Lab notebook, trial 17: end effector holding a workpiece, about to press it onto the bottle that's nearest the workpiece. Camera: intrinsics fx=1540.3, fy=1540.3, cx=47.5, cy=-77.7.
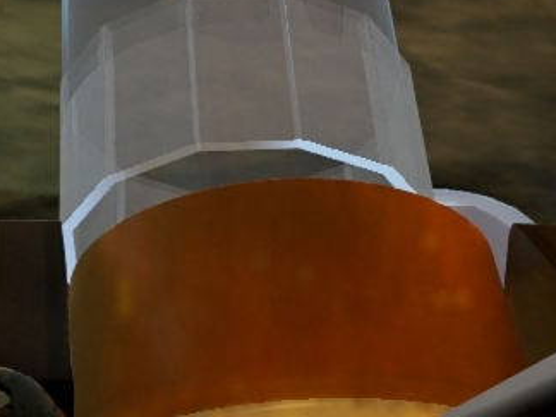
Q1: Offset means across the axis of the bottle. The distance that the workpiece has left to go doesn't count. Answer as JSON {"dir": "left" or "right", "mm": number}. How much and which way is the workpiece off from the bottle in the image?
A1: {"dir": "right", "mm": 3.0}
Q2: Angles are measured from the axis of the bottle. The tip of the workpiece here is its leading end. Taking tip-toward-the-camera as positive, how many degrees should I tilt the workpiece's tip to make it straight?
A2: -4 degrees
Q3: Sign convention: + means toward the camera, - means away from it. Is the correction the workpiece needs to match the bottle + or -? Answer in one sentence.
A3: The correction is +.
